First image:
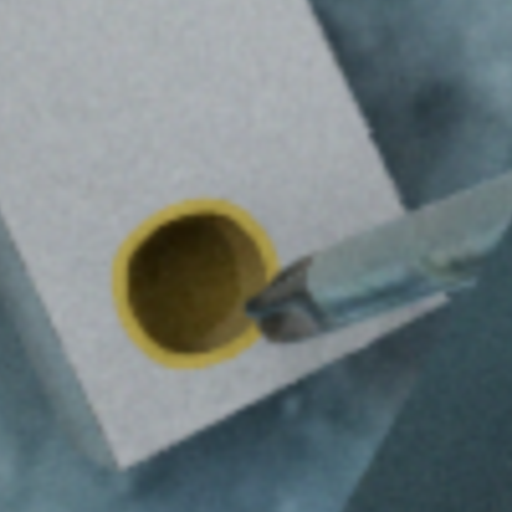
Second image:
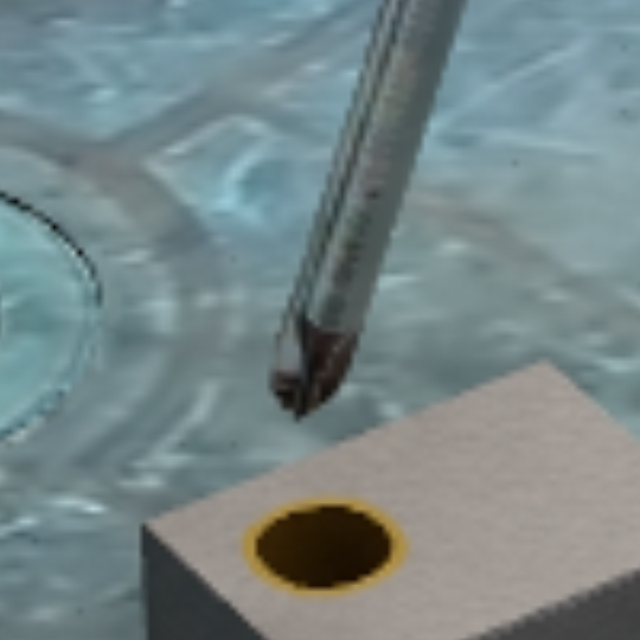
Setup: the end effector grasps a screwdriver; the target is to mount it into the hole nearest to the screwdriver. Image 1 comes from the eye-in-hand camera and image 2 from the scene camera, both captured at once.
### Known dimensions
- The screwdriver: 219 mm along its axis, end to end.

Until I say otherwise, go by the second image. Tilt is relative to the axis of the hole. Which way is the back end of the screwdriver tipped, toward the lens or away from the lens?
Toward the lens
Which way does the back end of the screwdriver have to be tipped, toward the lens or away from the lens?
Away from the lens
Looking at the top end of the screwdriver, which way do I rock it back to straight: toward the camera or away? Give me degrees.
Away from the camera, 16°
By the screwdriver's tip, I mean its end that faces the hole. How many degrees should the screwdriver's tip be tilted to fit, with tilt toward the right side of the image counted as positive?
12°
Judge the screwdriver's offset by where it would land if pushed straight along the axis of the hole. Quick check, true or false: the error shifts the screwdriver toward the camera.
True
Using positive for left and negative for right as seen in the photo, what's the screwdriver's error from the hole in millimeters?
+1.8 mm
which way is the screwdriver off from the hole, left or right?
left
